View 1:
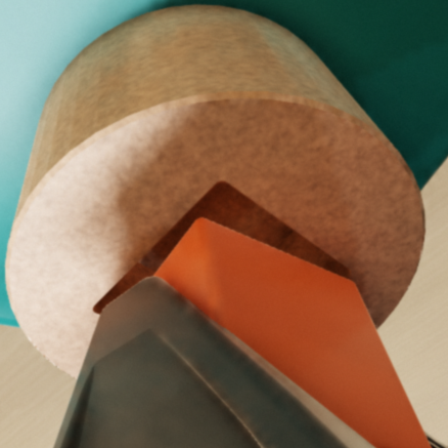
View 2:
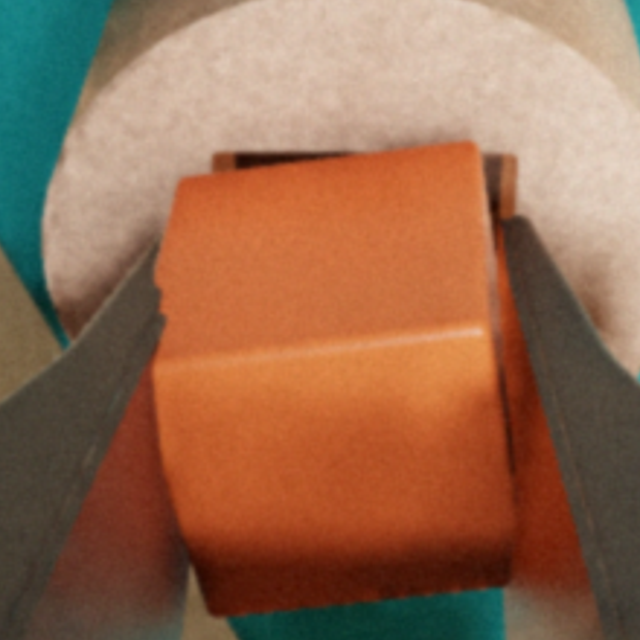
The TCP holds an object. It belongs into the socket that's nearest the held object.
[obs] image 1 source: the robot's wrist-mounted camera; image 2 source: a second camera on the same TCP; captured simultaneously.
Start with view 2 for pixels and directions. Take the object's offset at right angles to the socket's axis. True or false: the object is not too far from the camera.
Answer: True
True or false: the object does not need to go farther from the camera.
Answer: False
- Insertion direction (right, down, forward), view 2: [-0.03, -0.56, 0.83]
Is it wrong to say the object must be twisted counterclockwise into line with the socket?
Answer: Yes
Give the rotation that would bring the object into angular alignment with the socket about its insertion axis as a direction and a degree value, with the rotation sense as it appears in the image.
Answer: clockwise 9 deg
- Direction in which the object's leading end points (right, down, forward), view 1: [-0.12, -0.67, 0.73]
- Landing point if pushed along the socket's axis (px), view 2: (353, 264)
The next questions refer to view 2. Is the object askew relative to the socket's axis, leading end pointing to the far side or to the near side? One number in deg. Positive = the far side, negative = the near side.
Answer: 2
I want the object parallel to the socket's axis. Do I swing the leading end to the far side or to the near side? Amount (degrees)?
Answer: Near side, 2°
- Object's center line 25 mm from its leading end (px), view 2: (341, 449)
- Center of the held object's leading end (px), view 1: (225, 310)
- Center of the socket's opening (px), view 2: (366, 276)
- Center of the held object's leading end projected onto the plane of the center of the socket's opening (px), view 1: (223, 299)
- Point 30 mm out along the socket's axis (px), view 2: (359, 491)
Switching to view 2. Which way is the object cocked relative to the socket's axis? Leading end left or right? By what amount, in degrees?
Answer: Right, 1°
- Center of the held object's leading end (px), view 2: (352, 279)
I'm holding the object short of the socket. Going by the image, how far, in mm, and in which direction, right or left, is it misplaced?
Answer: 1 mm, left
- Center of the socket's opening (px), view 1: (224, 291)
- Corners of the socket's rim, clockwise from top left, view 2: (209, 151), (518, 153), (504, 386), (228, 386)
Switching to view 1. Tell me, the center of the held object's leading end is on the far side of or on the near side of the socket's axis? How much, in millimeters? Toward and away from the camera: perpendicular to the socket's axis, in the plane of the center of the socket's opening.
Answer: Far side, 2 mm
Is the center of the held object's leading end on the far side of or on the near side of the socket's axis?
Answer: Far side
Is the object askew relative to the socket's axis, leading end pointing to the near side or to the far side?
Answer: Near side
